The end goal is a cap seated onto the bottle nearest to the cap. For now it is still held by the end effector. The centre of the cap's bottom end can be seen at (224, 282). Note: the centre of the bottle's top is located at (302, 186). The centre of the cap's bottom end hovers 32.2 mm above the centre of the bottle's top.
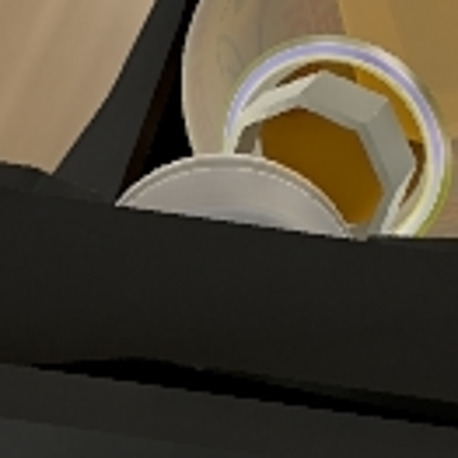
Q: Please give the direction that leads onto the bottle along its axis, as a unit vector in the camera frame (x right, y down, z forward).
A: [0.34, -0.19, 0.92]
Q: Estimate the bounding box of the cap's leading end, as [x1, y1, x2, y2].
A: [88, 152, 361, 408]
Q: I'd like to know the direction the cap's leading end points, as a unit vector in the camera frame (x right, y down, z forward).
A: [0.03, -0.21, 0.98]
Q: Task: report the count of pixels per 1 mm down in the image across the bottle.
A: 7.5
